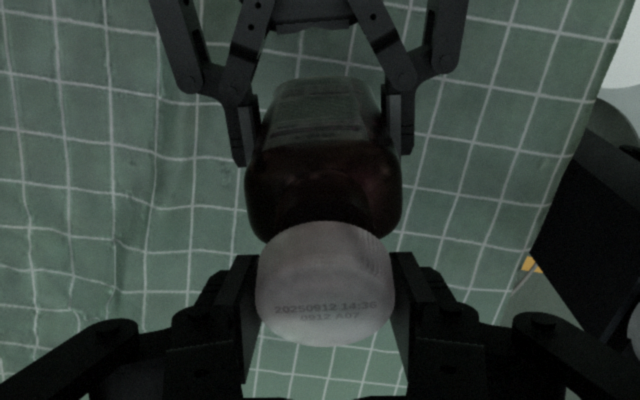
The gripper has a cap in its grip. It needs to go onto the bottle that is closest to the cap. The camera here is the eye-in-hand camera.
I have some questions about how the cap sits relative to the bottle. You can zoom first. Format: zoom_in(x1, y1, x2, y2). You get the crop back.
zoom_in(200, 140, 440, 380)
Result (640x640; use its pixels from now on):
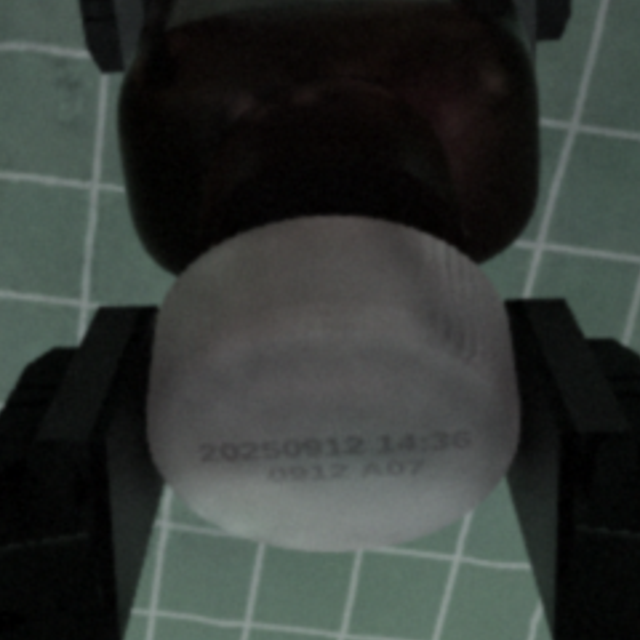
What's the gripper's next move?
Swing the cap's back end 14° toward the camera, pivoting on its leading end. Shift the cap 2.9 mm toward the camera. Then push it straight on.
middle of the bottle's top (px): (331, 279)
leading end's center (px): (331, 342)
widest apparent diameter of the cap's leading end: 354 px
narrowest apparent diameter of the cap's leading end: 238 px
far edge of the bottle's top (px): (333, 395)
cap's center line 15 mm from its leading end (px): (333, 446)
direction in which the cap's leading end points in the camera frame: [-0.01, -0.65, 0.76]
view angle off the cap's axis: 48°
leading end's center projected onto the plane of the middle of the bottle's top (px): (331, 299)
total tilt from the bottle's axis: 14°
